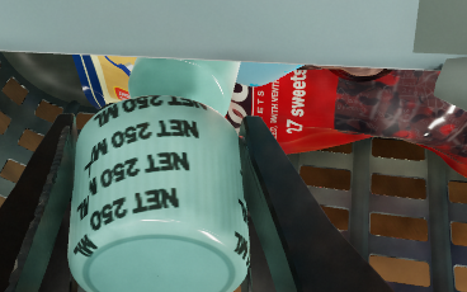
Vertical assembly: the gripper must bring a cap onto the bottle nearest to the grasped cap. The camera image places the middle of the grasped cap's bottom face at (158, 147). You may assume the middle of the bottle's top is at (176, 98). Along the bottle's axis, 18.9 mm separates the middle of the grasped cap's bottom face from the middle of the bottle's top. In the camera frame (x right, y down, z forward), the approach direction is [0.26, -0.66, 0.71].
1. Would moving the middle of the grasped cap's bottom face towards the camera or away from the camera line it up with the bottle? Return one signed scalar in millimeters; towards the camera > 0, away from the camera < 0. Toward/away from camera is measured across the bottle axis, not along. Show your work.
Leading end at (158, 147), bottle at (176, 98)
Gap along the axis ≈ 18.9 mm
Pushed straight on, it lands at (178, 84)
Its miss has a component of 14.5 px towards the camera
Scale that way ≈ 3.01 px/mm
Offset = 14.5 / 3.01 = 4.8 mm
=> -4.8
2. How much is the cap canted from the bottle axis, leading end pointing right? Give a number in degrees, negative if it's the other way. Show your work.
Leading end at (158, 147)
20 mm back along its center line: (158, 233)
If it were straight, that would be at (131, 229)
The difference has a component of 26.7 px right
At about 5.53 px/mm, that's 26.7 / 5.53 = 4.8 mm
Its rear end leans asin(4.8 / 20) = 14° that way, so its leading end points left
=> -14
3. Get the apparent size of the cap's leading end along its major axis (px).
162
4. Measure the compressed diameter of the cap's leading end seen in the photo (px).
104
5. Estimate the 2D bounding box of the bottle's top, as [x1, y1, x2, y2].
[126, 59, 228, 134]
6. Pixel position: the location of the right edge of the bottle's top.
(226, 114)
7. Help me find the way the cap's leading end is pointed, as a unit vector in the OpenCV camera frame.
[0.02, -0.68, 0.73]
